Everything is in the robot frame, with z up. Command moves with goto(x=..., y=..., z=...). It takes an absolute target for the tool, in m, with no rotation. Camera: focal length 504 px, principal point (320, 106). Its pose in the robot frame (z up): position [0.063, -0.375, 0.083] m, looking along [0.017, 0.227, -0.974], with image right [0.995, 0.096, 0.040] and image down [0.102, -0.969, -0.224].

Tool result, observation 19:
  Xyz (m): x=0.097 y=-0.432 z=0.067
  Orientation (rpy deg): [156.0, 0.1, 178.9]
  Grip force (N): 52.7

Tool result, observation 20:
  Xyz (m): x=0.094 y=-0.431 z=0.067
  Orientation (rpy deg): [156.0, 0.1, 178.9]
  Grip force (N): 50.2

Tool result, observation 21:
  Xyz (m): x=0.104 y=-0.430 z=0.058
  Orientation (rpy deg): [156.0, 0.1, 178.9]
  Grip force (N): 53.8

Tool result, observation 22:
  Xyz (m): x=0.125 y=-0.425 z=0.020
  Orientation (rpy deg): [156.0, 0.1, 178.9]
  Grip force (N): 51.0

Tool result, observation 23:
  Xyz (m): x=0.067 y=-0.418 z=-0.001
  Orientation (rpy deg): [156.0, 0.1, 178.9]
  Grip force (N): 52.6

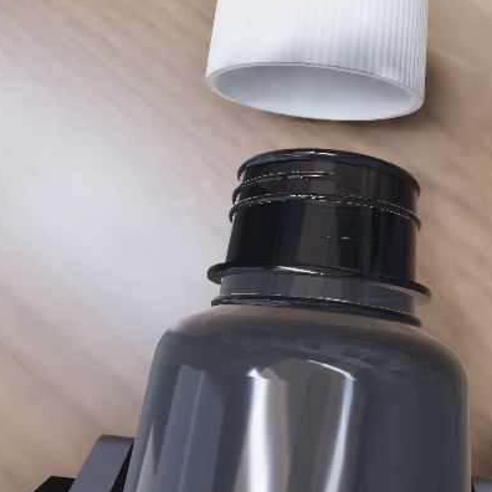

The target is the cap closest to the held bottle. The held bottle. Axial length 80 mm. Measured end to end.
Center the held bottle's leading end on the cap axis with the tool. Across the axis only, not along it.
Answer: goto(x=0.063, y=-0.418, z=0.007)
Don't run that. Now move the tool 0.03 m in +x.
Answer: goto(x=0.097, y=-0.418, z=-0.001)
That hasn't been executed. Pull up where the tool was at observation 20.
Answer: x=0.094 y=-0.431 z=0.067
